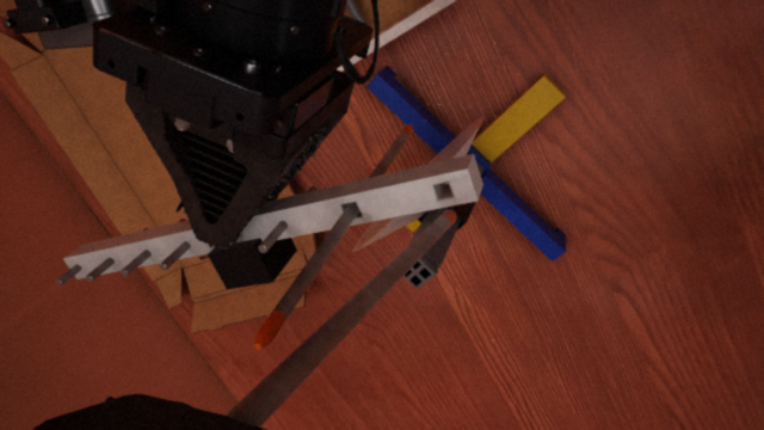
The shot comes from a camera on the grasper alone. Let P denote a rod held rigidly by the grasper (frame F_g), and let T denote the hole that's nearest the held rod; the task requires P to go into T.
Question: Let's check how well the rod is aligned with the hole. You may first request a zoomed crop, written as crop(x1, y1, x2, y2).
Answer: crop(390, 150, 520, 280)
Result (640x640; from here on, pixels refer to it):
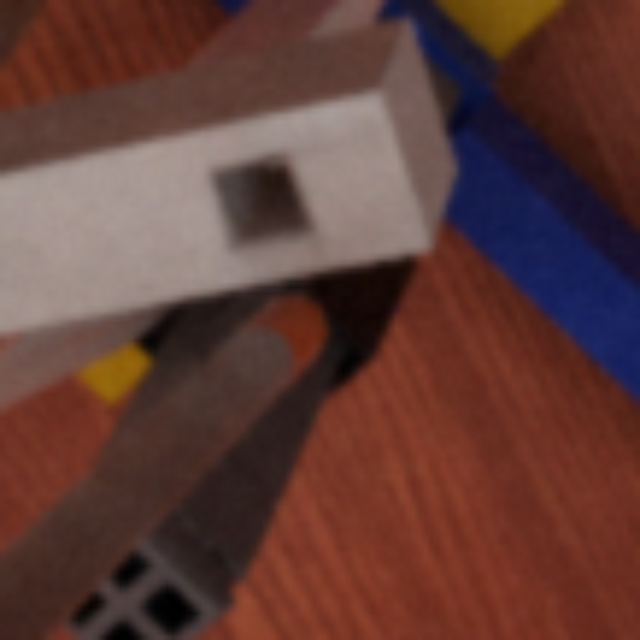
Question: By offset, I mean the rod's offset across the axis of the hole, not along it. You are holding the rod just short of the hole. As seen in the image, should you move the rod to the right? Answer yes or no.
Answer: No
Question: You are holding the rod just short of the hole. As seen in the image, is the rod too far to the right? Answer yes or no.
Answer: Yes
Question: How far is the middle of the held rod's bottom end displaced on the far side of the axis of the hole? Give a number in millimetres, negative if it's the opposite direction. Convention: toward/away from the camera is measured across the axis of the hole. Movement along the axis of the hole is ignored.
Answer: 6
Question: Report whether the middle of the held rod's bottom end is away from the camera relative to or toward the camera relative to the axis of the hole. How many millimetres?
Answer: Away, 6 mm
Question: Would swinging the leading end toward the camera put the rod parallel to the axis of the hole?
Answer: Yes
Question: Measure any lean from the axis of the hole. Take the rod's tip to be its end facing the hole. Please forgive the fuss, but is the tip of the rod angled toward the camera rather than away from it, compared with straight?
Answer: No
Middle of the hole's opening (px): [258, 203]
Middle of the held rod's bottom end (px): [306, 315]
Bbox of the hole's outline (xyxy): [208, 158, 310, 247]
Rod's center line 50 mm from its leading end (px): [112, 508]
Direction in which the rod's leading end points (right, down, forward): [0.35, -0.24, 0.91]
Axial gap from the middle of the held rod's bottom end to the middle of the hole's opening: 2 mm
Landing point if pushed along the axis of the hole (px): [312, 300]
